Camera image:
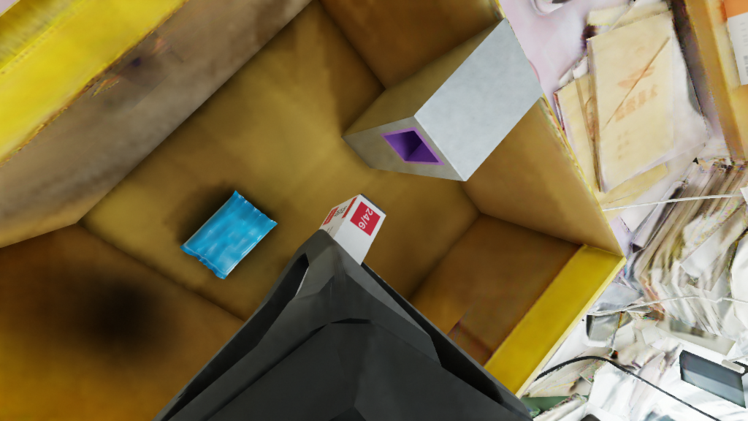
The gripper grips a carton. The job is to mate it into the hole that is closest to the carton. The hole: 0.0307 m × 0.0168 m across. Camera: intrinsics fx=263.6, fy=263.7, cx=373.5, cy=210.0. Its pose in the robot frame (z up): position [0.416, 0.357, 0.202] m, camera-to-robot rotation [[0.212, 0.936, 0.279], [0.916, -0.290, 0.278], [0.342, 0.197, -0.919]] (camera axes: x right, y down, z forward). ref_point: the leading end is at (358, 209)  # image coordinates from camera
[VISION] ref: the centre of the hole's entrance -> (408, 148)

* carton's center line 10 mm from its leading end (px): (347, 227)
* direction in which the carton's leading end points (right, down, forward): [0.43, -0.78, 0.45]
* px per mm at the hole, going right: 2.3
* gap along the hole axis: 34.8 mm
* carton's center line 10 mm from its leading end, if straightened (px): (343, 226)
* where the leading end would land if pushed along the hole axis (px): (408, 154)
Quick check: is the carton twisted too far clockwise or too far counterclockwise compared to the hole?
counterclockwise
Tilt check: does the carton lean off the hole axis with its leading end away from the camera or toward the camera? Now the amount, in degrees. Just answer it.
23° away
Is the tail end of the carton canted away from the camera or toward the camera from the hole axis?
toward
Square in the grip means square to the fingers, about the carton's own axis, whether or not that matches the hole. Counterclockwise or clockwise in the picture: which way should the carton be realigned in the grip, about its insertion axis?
clockwise
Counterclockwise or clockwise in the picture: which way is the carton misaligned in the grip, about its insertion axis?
counterclockwise
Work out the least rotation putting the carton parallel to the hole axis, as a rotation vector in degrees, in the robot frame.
[21, 13, -3]
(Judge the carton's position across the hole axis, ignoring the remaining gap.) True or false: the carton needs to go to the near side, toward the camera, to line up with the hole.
True
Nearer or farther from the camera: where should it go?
nearer
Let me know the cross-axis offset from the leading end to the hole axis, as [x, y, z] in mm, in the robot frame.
[-3.4, -2.1, 5.4]
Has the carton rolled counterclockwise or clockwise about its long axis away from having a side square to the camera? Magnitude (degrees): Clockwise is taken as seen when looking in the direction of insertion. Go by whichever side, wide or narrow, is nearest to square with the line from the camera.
18° clockwise
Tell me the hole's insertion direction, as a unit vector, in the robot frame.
[-0.52, 0.85, 0.00]
